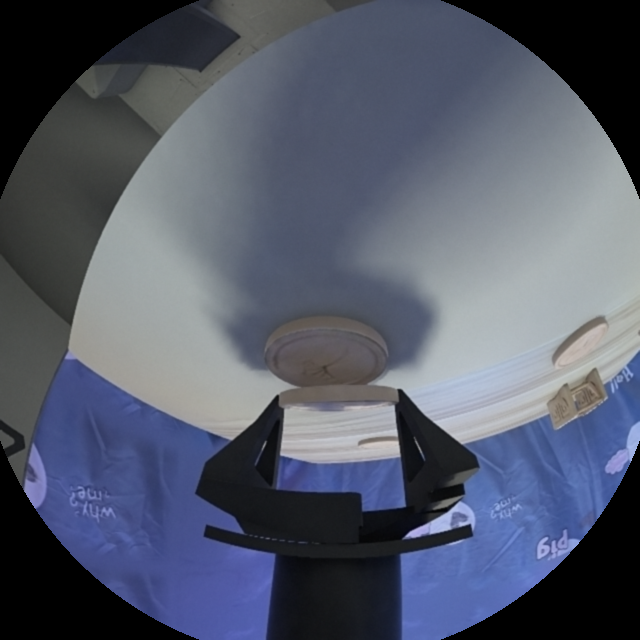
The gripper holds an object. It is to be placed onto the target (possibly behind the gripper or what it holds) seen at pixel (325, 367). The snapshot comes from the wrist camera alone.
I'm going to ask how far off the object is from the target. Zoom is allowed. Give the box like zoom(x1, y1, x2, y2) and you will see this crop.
zoom(240, 250, 450, 460)
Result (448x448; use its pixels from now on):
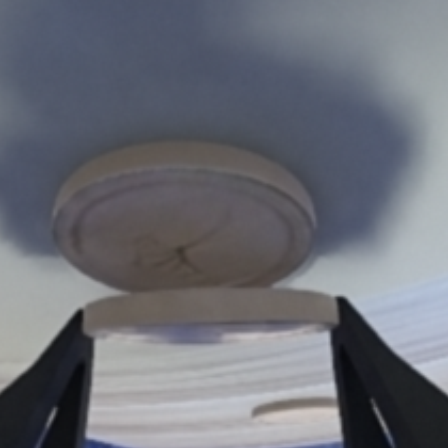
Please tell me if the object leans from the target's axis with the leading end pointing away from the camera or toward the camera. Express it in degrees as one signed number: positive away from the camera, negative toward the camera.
-15
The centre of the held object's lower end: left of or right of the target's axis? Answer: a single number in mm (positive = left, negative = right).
-8.5
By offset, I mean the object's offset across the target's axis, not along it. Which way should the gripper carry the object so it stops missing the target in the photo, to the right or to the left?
It should carry it to the left.
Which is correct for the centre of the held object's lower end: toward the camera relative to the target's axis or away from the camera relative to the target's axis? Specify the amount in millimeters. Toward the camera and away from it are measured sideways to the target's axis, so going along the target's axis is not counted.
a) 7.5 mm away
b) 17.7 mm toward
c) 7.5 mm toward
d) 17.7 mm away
d
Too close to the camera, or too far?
Too far.
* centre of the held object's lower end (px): (210,309)
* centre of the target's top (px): (183,249)
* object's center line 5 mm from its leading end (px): (210,324)
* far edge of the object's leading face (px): (206,322)
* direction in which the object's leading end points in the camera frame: [0.00, -0.90, 0.44]
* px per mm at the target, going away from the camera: 1.6
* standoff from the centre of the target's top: 11.7 mm
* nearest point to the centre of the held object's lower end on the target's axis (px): (182,285)
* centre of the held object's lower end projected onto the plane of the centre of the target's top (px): (210,276)
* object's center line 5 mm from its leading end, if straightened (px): (210,323)
